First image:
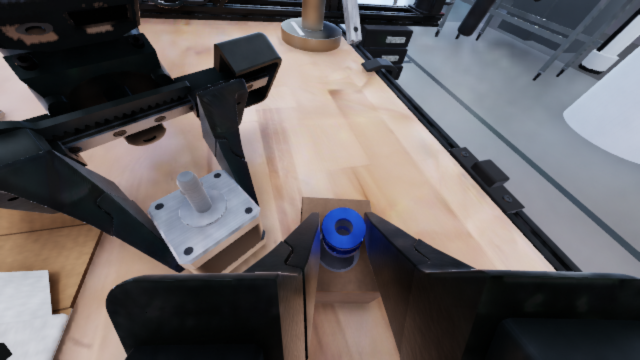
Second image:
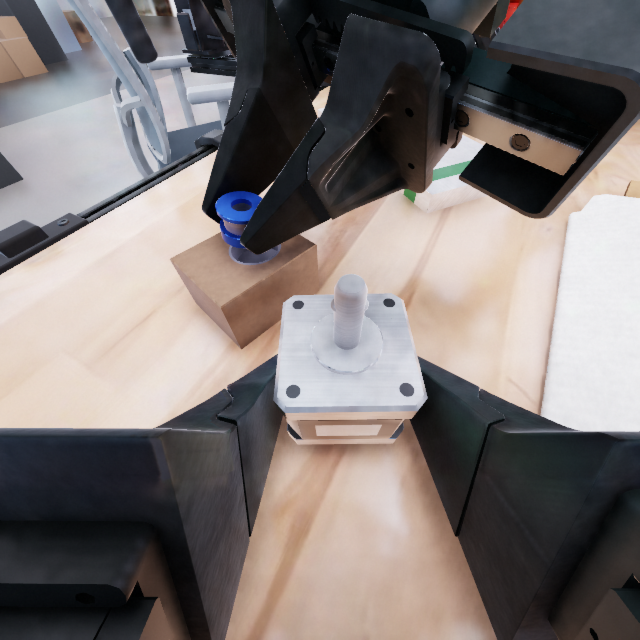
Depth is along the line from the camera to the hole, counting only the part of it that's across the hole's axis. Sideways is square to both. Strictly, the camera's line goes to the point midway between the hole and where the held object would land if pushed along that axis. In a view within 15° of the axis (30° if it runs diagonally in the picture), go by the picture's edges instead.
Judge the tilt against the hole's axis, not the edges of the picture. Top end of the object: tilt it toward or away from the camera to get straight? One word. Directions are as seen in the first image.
away
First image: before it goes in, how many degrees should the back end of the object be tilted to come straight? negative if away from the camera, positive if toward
-7°
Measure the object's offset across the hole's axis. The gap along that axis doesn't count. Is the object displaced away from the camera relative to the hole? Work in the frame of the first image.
Yes
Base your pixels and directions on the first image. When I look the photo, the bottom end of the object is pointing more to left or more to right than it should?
right
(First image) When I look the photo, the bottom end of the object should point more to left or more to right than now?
left
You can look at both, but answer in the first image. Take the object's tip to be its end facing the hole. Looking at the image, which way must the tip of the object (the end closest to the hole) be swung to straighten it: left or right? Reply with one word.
left
